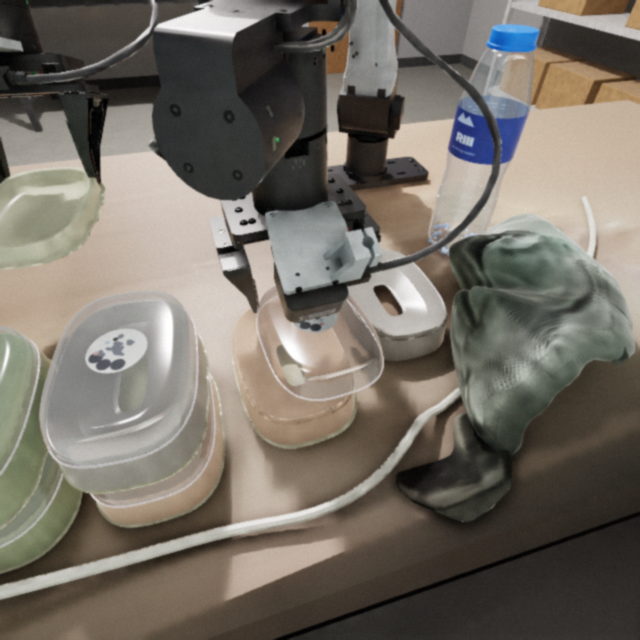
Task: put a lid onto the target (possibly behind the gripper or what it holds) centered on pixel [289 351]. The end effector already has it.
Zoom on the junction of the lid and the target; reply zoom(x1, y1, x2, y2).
zoom(140, 210, 470, 540)
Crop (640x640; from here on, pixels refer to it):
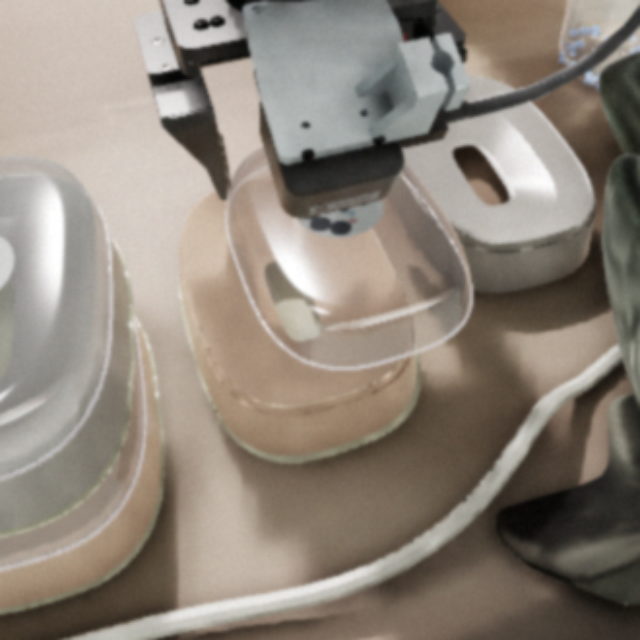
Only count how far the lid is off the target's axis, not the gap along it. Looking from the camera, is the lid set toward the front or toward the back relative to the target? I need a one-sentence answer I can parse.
It is set toward the back.
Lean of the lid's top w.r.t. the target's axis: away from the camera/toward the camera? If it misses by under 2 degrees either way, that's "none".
Away
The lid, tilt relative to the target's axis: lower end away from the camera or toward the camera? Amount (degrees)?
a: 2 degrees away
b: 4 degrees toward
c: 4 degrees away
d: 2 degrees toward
b
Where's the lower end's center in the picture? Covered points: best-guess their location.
(341, 245)
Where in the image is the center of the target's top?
(290, 273)
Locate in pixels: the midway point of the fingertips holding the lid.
(307, 169)
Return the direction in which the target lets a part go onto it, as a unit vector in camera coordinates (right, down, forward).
[-0.01, 0.70, 0.71]
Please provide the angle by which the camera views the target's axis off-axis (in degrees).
40 degrees
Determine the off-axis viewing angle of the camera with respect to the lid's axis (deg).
46 degrees
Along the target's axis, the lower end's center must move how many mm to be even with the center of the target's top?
9.6 mm
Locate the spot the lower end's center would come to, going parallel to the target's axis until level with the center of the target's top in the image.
(341, 259)
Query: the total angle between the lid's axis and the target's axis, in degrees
5 degrees
